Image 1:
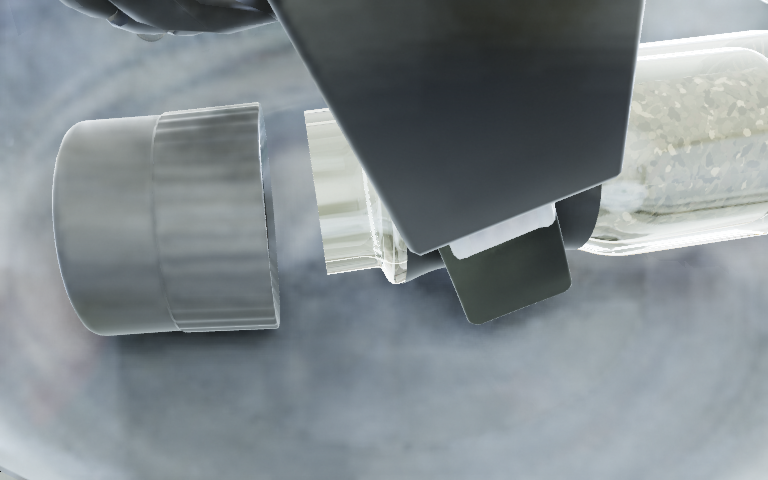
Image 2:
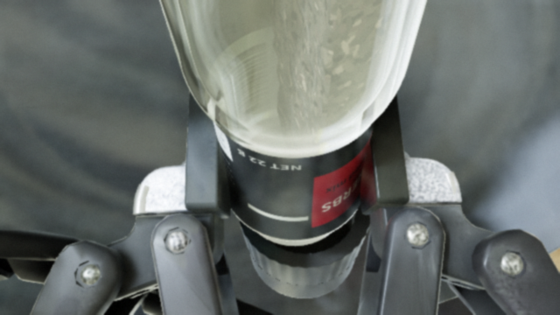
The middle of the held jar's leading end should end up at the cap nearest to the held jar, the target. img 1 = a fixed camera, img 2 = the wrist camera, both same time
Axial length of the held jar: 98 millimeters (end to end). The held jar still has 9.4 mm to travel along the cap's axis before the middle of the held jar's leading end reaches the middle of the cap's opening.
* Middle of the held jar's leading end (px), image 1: (315, 193)
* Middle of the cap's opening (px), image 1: (269, 215)
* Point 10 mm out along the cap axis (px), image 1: (320, 211)
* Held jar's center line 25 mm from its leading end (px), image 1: (436, 177)
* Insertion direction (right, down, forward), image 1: [-0.99, 0.08, -0.13]
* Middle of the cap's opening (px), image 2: (303, 204)
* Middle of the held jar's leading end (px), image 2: (294, 195)
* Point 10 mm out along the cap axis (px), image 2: (304, 187)
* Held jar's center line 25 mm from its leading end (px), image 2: (294, 151)
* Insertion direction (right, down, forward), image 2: [0.02, 0.60, 0.80]
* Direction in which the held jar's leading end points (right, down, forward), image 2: [0.03, 0.54, 0.84]
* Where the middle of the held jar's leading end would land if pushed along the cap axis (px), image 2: (294, 210)
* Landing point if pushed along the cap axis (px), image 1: (268, 196)
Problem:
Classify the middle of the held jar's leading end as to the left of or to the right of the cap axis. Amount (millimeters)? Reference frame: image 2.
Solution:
Left, 3.2 mm
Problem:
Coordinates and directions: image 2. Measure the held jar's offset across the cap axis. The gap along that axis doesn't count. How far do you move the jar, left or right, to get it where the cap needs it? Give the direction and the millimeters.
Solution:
3.2 mm right
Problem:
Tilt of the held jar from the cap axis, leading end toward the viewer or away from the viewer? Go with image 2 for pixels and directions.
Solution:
Away
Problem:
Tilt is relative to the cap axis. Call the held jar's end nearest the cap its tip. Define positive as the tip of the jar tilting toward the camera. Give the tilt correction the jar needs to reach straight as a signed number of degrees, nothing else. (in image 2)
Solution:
4
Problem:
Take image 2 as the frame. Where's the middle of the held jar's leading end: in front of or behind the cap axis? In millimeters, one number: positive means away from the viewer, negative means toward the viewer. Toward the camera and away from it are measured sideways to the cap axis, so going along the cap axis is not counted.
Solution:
-2.4
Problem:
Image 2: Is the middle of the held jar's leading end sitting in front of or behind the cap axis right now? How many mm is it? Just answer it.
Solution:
In front, 2.4 mm
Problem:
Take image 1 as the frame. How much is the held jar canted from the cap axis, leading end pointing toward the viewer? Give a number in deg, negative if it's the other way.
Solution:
-2
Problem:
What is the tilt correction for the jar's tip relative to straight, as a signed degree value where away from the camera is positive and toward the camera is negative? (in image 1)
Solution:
-2°
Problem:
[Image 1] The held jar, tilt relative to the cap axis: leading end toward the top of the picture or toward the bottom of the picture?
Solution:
Down
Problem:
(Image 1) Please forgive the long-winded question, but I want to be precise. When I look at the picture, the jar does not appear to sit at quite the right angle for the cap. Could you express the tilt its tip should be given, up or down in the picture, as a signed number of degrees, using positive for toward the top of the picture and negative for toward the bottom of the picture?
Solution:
+4°
